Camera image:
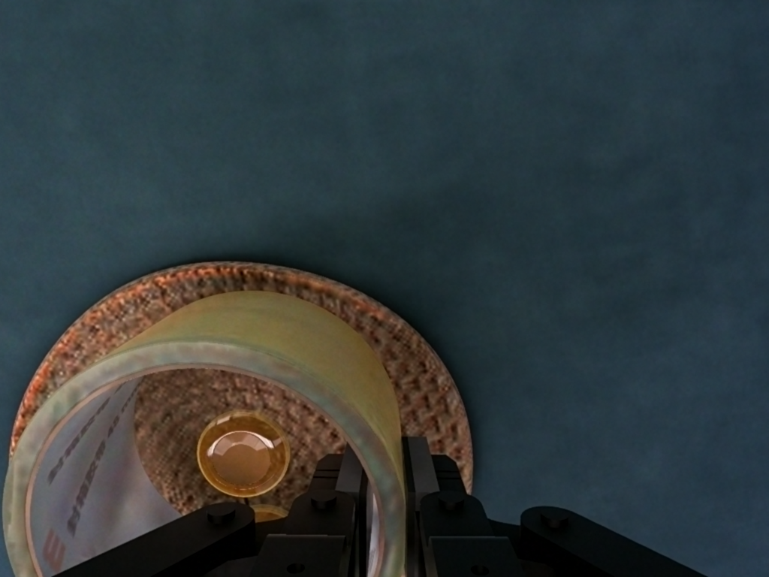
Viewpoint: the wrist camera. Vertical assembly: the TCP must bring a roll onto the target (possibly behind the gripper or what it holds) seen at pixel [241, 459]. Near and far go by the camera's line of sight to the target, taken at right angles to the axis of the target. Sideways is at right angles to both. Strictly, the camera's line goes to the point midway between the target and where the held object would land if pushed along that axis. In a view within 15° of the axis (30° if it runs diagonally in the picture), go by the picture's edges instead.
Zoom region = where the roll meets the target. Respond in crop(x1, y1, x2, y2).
crop(20, 137, 460, 577)
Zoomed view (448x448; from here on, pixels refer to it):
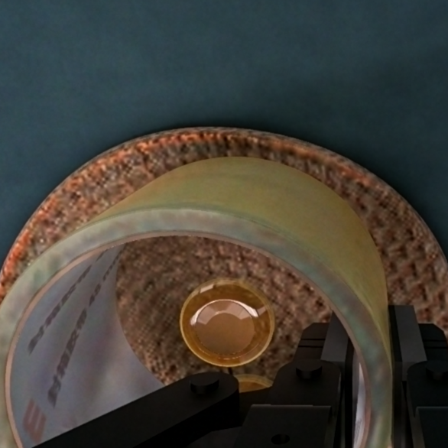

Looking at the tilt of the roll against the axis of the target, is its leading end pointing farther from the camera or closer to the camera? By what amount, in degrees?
1.2° closer

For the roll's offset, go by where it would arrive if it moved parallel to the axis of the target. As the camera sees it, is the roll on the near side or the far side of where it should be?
the near side

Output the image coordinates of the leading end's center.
(241, 299)

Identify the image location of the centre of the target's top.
(224, 328)

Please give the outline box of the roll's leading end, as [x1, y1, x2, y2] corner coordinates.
[95, 157, 385, 427]

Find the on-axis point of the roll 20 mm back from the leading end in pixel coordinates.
(225, 331)

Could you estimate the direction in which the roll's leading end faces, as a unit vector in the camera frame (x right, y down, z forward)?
[0.00, -0.19, 0.98]

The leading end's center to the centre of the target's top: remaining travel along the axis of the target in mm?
4.6 mm

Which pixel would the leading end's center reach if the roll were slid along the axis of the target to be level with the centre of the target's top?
(244, 292)
